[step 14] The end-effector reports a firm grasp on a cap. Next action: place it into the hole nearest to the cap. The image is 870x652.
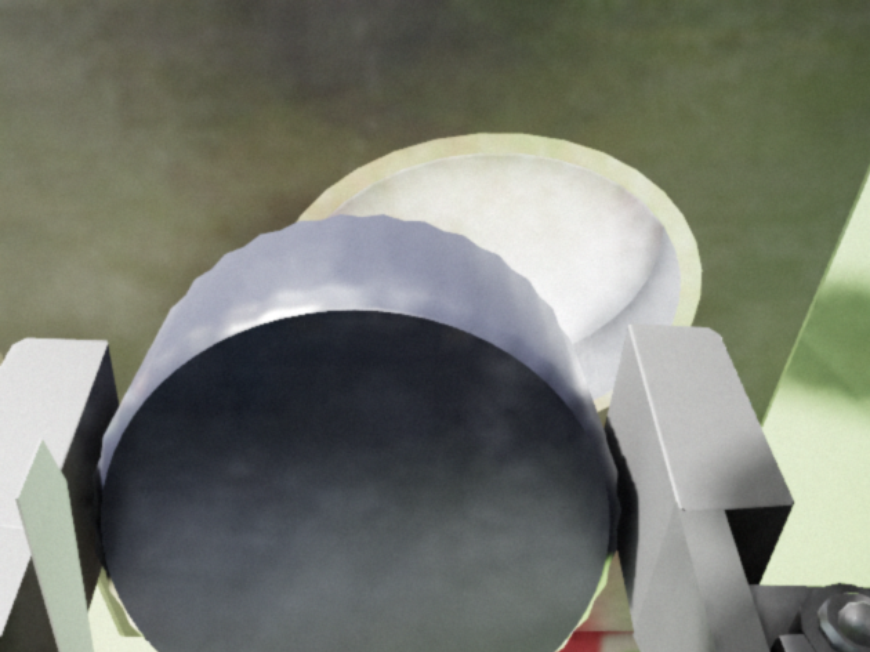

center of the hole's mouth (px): (485,309)
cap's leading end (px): (365,424)
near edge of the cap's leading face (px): (350,213)
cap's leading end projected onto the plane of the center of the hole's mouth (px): (371,235)

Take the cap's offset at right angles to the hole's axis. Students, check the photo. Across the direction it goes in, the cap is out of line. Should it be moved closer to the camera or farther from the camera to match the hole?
Farther

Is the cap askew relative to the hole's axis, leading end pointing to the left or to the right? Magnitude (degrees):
1.1 deg left

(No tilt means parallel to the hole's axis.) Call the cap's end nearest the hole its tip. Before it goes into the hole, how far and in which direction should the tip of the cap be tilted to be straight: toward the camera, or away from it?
22.5° toward the camera

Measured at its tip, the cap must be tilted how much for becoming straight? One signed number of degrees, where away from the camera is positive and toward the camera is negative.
-22.5°
